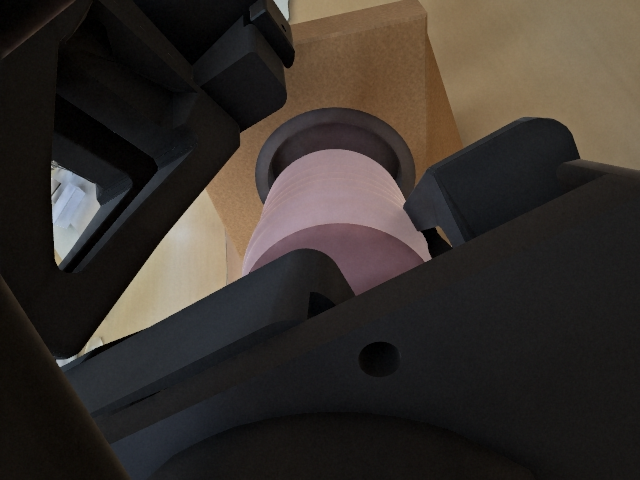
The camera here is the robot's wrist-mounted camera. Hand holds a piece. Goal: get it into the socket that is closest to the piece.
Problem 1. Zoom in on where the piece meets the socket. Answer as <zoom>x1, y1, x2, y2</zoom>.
<zoom>180, 0, 540, 360</zoom>
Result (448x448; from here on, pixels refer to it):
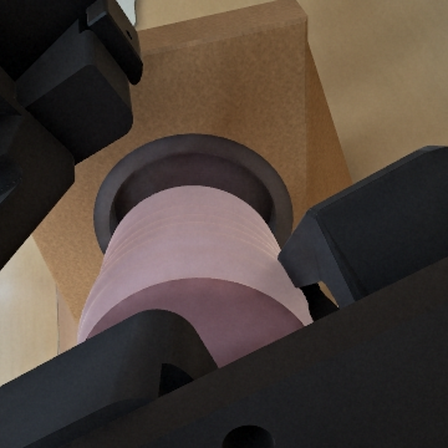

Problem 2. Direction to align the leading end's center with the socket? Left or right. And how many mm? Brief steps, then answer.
Leading end at [192, 273], socket at [192, 230]
Gap along the axis ≈ 22.0 mm
Pushed straight in, it lands at [192, 244]
Its miss has a component of 0.9 px right
Scale that way ≈ 2.1 px/mm
Offset = 0.9 / 2.1 = 0.4 mm
So: Left, 0.4 mm

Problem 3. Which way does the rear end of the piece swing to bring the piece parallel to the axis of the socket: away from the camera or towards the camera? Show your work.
If it were straight, the piece would be seen about 40° from end-on
It's seen about 18° from end-on
Its rear end leans 40 - 18 = 22° towards the camera, so its leading end points away from the camera
So: Away

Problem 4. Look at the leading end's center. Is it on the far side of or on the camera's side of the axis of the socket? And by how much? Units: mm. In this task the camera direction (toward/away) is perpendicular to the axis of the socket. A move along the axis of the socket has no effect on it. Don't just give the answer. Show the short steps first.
Leading end at [192, 273], socket at [192, 230]
Gap along the axis ≈ 22.0 mm
Pushed straight in, it lands at [192, 244]
Its miss has a component of 14.4 px away from the camera
Scale that way ≈ 1.72 px/mm
Offset = 14.4 / 1.72 = 8.4 mm
So: Far side, 8.4 mm

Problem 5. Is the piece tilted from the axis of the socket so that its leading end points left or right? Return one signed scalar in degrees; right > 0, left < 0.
0

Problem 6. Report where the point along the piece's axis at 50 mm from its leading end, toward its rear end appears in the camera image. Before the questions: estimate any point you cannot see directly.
[191, 318]

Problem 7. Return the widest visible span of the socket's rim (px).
168 px

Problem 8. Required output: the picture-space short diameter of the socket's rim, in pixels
140 px

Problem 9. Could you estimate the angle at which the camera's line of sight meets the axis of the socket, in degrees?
35°

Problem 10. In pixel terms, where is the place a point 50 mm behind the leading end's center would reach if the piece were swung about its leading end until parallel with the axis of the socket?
[189, 361]
